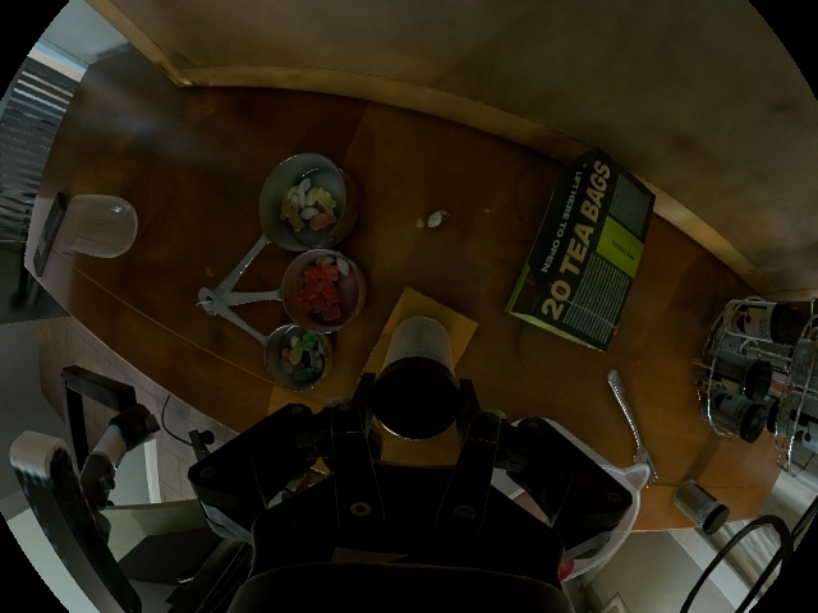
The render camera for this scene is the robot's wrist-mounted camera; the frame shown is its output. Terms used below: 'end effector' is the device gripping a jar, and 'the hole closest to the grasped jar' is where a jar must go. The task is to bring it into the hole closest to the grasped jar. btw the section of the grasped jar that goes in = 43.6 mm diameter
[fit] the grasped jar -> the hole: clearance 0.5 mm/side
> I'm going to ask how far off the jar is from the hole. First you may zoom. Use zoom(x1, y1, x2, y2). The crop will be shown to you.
zoom(350, 260, 530, 440)
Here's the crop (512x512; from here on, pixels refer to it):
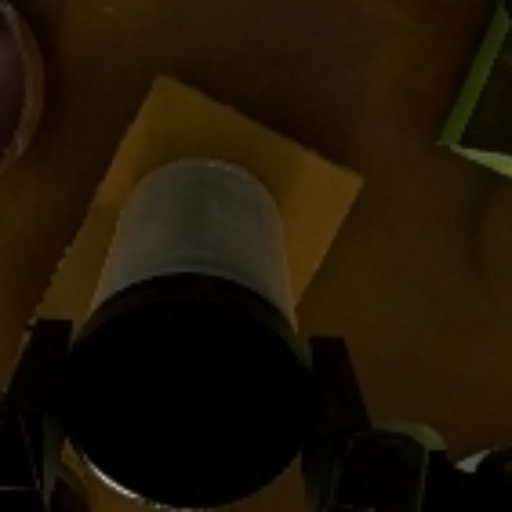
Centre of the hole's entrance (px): [201, 237]
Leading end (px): [200, 233]
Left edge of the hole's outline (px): [120, 236]
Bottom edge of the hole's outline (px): [200, 315]
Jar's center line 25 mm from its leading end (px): [197, 270]
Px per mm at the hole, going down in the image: 3.6

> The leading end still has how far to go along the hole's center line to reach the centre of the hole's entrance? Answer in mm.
Hard to tell when looking along the axis: probably 4 to 30 mm. A look from the side would settle it.
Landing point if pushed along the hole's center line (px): [200, 228]
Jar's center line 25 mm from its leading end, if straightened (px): [198, 251]

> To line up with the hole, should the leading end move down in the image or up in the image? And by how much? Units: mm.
2.4 mm down

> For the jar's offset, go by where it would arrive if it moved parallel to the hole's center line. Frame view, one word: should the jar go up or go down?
down

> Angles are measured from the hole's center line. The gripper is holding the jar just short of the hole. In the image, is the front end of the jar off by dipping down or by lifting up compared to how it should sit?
up
